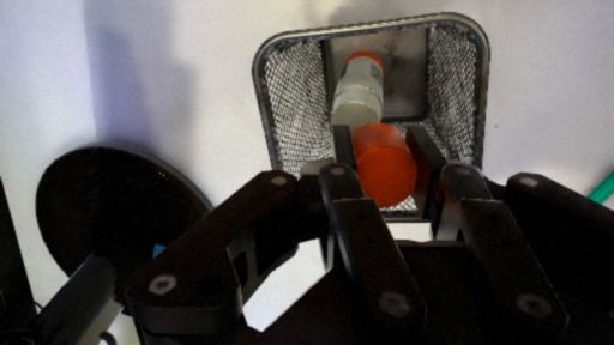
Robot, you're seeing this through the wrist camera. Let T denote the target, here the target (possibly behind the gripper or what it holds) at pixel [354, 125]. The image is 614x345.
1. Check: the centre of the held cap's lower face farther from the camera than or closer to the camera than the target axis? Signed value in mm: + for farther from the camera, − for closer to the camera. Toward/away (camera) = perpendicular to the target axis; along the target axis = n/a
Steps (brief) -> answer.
Leading end at [373, 152], target at [354, 125]
Gap along the axis ≈ 18.6 mm
Pushed straight on, it lands at [374, 134]
Its miss has a component of 7.8 px farther from the camera
Scale that way ≈ 1.95 px/mm
Offset = 7.8 / 1.95 = 4.0 mm
=> 4.0
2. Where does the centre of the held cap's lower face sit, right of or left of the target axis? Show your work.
Leading end at [373, 152], target at [354, 125]
Gap along the axis ≈ 18.6 mm
Pushed straight on, it lands at [374, 134]
Its miss has a component of 21.2 px right
Scale that way ≈ 2.13 px/mm
Offset = 21.2 / 2.13 = 10.0 mm
=> Right
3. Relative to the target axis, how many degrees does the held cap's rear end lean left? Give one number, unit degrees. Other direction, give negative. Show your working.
Leading end at [373, 152]
20 mm back along its center line: [381, 173]
If it were straight, that would be at [373, 174]
The difference has a component of 8.1 px right
At about 2.6 px/mm, that's 8.1 / 2.6 = 3.1 mm
Its rear end leans asin(3.1 / 20) = 9° that way, so its leading end points left
=> -9
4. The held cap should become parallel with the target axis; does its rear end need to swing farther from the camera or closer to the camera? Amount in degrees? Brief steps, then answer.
Leading end at [373, 152]
20 mm back along its center line: [381, 173]
If it were straight, that would be at [373, 174]
The difference has a component of 1.9 px closer to the camera
At about 2.24 px/mm, that's 1.9 / 2.24 = 0.8 mm
Its rear end leans asin(0.8 / 20) = 2° that way, so its leading end points farther from the camera
=> 2° farther
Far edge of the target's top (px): [352, 148]
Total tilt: 9°
